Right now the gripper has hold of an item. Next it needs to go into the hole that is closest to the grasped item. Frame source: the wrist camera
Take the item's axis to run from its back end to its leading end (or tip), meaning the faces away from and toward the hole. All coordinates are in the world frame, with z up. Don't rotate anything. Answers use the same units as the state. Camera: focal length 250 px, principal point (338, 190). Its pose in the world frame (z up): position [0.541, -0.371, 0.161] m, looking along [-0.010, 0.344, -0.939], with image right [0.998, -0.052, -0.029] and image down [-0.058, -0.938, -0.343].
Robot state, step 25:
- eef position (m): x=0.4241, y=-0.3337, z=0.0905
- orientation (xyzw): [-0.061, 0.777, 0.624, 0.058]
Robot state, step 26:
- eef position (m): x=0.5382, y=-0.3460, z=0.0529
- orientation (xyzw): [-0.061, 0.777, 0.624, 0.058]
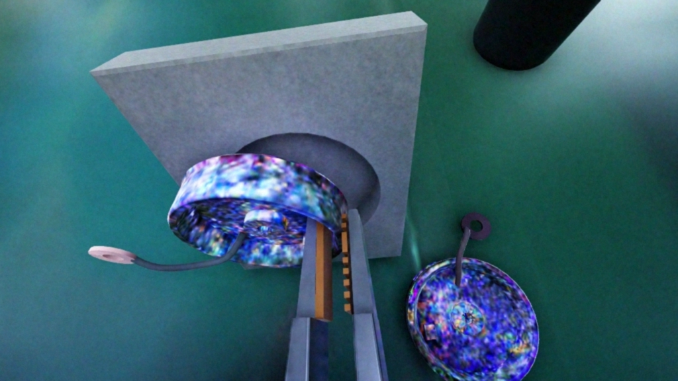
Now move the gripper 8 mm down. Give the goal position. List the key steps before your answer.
Now at x=0.5382, y=-0.3460, z=0.0529
Move by x=0.0000, y=0.0000, z=-0.0080
x: 0.5382 + 0.0000 = 0.5382
y: -0.3460 + 0.0000 = -0.3460
z: 0.0529 - 0.0080 = 0.0449
Answer: x=0.5382, y=-0.3460, z=0.0449
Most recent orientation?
[-0.061, 0.777, 0.624, 0.058]
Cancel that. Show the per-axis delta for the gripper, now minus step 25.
x=0.1141, y=-0.0123, z=-0.0376
